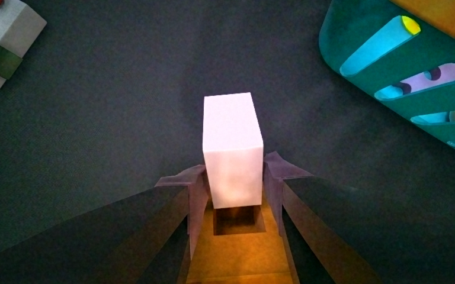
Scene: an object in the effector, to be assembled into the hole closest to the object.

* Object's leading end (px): (234, 176)
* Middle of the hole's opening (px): (236, 206)
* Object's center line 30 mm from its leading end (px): (230, 130)
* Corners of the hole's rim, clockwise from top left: (213, 188), (253, 185), (267, 232), (212, 235)
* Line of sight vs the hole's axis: 55 degrees
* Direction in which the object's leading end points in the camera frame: [0.07, 0.76, 0.65]
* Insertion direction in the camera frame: [0.05, 0.94, 0.34]
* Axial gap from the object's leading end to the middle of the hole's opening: 11.7 mm
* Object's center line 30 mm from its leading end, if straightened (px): (232, 119)
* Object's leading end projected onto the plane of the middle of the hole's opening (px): (235, 196)
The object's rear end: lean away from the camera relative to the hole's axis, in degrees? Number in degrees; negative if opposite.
-21
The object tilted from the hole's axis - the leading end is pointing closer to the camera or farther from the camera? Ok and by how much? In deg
Farther, 21 degrees
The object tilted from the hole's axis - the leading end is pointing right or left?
Right
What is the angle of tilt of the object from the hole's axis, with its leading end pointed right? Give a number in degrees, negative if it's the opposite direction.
2
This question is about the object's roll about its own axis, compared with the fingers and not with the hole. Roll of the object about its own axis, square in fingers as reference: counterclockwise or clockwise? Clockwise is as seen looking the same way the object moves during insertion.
Counterclockwise
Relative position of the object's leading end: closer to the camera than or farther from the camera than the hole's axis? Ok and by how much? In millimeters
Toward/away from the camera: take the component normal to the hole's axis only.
Farther, 8.8 mm
